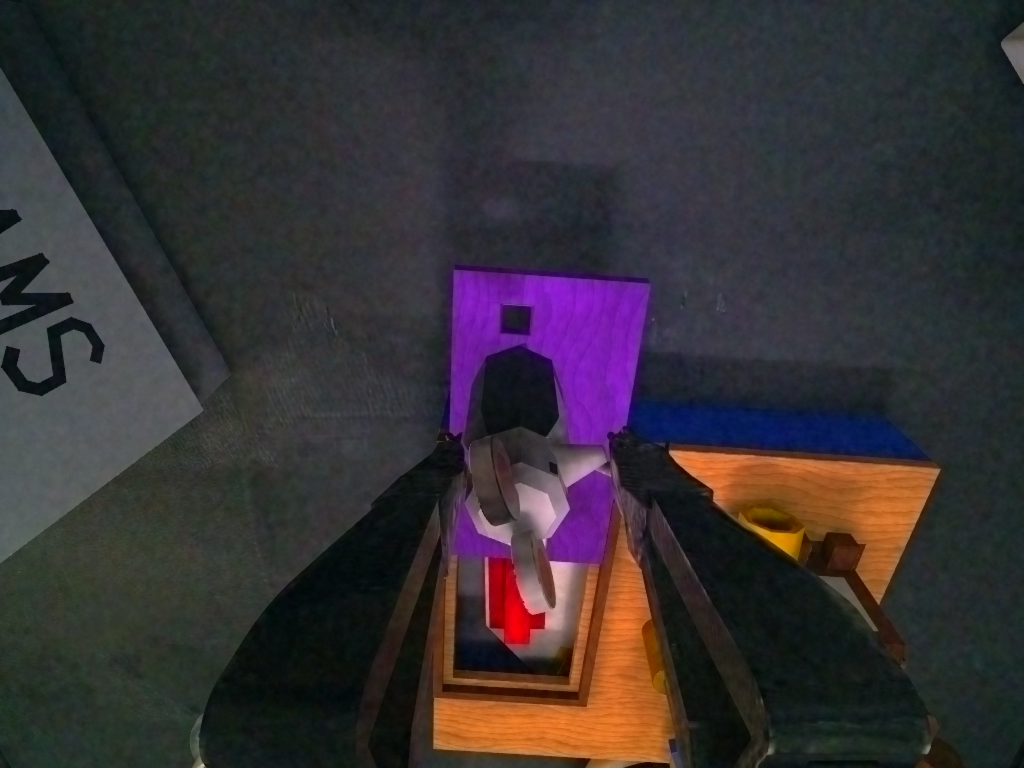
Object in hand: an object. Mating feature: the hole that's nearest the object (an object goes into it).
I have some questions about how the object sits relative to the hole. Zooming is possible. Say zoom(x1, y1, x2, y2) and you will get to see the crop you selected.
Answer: zoom(420, 280, 580, 440)
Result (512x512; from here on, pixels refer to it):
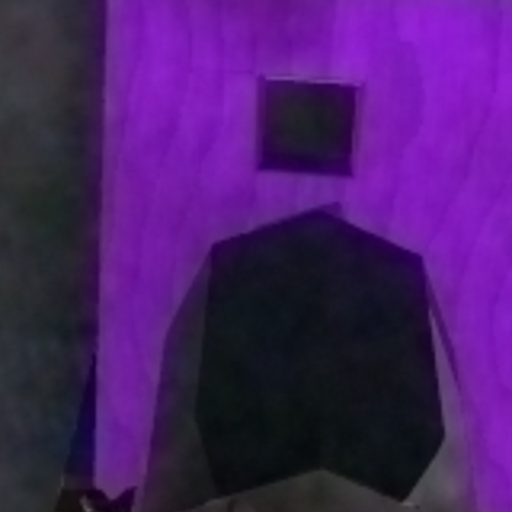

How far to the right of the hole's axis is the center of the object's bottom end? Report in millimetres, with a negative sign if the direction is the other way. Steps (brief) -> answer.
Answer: Leading end at (309, 240), hole at (309, 128)
Gap along the axis ≈ 24.8 mm
Pushed straight in, it lands at (312, 157)
Its miss has a component of 3.6 px to the right
Scale that way ≈ 8.38 px/mm
Offset = 3.6 / 8.38 = 0.4 mm
Answer: 0.4

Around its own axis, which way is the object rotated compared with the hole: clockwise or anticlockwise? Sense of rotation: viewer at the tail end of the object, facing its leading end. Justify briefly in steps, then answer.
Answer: Across its leading end, its midline runs from (274, 250) to (345, 229)
Matched to the hole, that would run from (272, 237) to (347, 242)
So it's rolled about 23° anticlockwise
Answer: Anticlockwise

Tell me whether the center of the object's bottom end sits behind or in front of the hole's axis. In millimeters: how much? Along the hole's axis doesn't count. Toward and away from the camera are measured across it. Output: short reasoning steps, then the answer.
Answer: Leading end at (309, 240), hole at (309, 128)
Gap along the axis ≈ 24.8 mm
Pushed straight in, it lands at (312, 157)
Its miss has a component of 28.6 px away from the viewer
Scale that way ≈ 7.88 px/mm
Offset = 28.6 / 7.88 = 3.6 mm
Answer: 3.6 mm behind

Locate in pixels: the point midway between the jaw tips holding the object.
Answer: (373, 503)

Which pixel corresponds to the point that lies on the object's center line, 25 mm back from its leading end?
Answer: (310, 345)

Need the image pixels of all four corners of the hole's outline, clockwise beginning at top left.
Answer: (263, 78), (362, 85), (354, 178), (257, 171)

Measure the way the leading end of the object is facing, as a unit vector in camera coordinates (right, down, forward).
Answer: [0.01, -0.45, 0.89]

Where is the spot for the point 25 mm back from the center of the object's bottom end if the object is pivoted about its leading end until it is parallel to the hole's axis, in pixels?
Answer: (306, 343)

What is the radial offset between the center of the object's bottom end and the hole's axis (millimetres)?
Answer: 3.7
